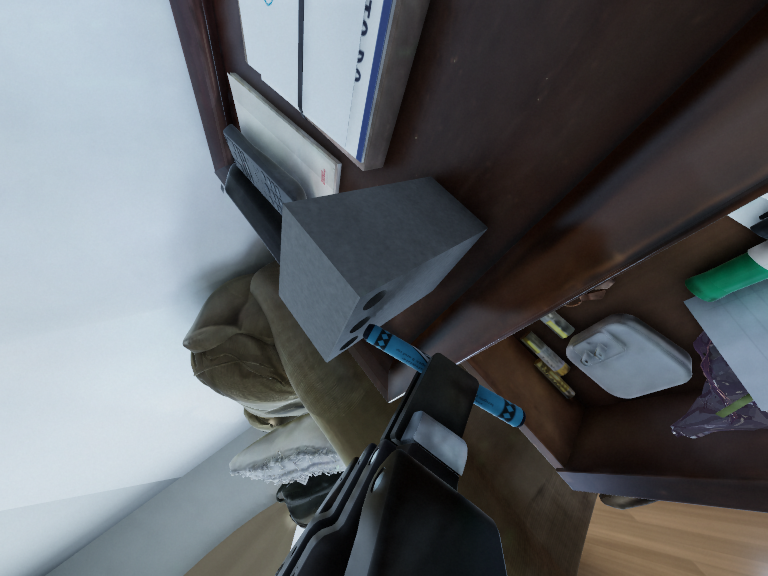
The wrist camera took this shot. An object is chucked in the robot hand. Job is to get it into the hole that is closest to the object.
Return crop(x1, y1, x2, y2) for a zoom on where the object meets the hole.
crop(320, 290, 420, 390)
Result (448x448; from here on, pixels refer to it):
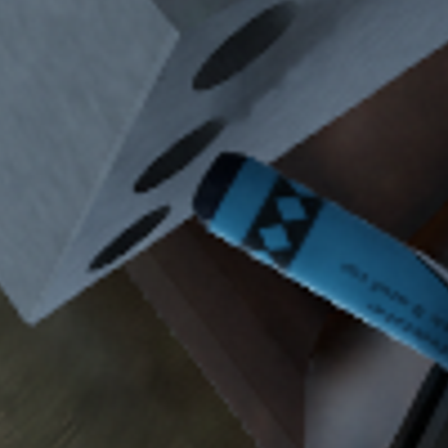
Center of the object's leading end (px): [202, 176]
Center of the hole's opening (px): [180, 155]
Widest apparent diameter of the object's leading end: 73 px
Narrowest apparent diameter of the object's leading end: 3 px
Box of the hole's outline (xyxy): [132, 116, 227, 194]
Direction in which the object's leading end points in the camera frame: [-0.87, -0.49, 0.06]
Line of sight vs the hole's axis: 78.0°
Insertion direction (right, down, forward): [-0.63, -0.73, 0.26]
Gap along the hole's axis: 0.003 m
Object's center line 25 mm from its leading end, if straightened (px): [365, 383]
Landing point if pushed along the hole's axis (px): [186, 156]
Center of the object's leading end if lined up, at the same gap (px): [196, 175]
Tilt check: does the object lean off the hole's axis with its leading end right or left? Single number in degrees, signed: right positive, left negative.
-21.4
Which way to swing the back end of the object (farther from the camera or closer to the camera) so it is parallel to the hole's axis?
Closer
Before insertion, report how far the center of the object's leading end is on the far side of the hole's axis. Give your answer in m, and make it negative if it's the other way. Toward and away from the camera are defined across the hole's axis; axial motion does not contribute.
0.002
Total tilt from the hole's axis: 22.7°
